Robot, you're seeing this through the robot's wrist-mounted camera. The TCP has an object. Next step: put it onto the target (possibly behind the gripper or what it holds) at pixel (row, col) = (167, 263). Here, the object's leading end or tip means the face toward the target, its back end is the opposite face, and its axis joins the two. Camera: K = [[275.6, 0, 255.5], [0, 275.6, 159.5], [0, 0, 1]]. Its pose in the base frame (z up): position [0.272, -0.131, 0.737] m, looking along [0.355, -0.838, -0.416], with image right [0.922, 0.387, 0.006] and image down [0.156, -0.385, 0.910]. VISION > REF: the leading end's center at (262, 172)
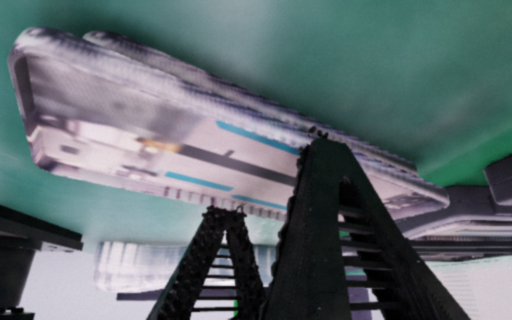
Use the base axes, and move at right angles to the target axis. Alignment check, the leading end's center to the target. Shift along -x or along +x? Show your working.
Move right ≈ 0.6 mm, along [0.91, 0.41, 0.00]
Move farther from the camera ≈ 13.0 mm, along [0.41, -0.91, 0.00]
x: 0.6 × 0.91 + 13.0 × 0.41 = 5.9 mm
So: +x
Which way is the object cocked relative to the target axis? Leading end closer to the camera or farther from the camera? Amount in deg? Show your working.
Leading end at (262, 172)
10 mm back along its center line: (261, 194)
If it were straight, that would be at (262, 194)
The difference has a component of 0.3 px closer to the camera
At about 0.71 px/mm, that's 0.3 / 0.71 = 0.4 mm
Its back end leans asin(0.4 / 10) = 2° that way, so its leading end points farther from the camera
So: 2 deg farther
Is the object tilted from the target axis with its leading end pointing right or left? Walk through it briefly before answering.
Leading end at (262, 172)
10 mm back along its center line: (261, 194)
If it were straight, that would be at (262, 194)
The difference has a component of 1.1 px left
At about 2.34 px/mm, that's 1.1 / 2.34 = 0.5 mm
Its back end leans asin(0.5 / 10) = 3° that way, so its leading end points right
So: right
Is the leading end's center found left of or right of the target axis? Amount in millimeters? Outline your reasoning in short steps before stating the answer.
Leading end at (262, 172), target at (263, 167)
Gap along the axis ≈ 8.2 mm
Pushed straight on, it lands at (262, 156)
Its miss has a component of 1.2 px left
Scale that way ≈ 2.1 px/mm
Offset = 1.2 / 2.1 = 0.6 mm
So: 0.6 mm left
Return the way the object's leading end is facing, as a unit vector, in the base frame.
[0.06, -0.02, -1.00]
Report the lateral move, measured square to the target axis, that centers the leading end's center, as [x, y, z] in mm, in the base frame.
[5.9, -11.6, 0.0]
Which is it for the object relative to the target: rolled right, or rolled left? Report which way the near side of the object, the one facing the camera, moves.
left
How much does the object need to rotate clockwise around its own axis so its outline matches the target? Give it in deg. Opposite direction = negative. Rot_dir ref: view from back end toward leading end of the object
+3
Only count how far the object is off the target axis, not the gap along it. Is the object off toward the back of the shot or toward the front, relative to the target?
Toward the front
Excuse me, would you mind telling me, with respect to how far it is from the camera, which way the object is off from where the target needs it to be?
Too near the camera
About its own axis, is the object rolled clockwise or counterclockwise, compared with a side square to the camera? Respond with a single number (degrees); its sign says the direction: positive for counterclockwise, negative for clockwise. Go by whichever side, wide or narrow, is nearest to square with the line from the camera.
-32
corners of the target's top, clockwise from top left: (74, 36), (426, 178), (322, 207), (60, 153)
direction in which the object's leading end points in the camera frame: [0.04, -0.89, 0.45]
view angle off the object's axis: 66 deg
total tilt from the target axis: 3 deg
